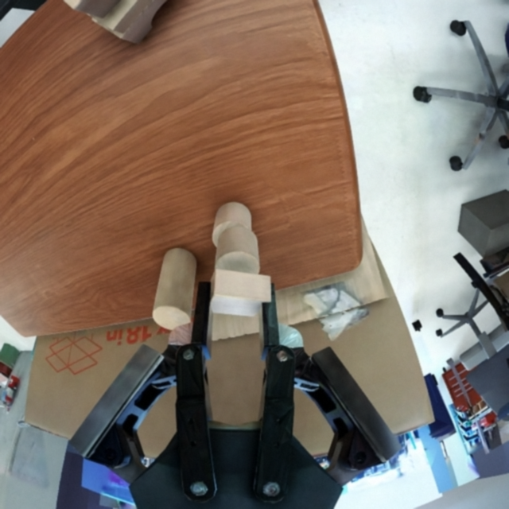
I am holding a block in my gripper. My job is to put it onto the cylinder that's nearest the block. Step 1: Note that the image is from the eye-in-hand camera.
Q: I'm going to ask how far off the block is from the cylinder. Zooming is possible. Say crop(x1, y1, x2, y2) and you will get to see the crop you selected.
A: crop(180, 180, 320, 320)
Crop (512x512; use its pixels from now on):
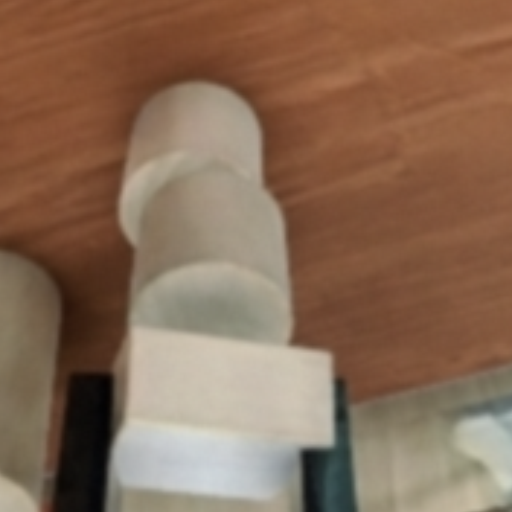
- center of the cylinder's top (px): (210, 331)
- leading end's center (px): (208, 376)
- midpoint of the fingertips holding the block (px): (206, 410)
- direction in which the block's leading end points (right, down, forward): [-0.01, -0.87, 0.50]
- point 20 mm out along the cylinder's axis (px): (208, 415)
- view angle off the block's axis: 67°
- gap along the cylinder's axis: 18 mm
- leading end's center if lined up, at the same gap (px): (208, 407)
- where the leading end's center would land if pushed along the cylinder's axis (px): (210, 300)

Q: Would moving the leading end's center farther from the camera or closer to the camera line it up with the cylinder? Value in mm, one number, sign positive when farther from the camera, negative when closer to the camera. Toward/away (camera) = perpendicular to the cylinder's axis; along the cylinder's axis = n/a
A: 7

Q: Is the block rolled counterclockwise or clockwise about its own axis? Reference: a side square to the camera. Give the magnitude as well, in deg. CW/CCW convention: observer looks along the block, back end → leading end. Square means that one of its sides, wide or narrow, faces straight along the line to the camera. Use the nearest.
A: clockwise, 14°

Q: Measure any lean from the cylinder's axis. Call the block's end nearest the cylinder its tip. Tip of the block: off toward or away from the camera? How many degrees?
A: Toward, 23°

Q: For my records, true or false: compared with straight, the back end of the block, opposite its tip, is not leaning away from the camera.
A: False

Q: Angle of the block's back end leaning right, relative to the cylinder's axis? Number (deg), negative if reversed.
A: 0

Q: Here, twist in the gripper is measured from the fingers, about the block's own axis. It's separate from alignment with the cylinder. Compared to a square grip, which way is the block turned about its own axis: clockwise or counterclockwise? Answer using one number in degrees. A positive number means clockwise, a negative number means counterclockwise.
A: 15
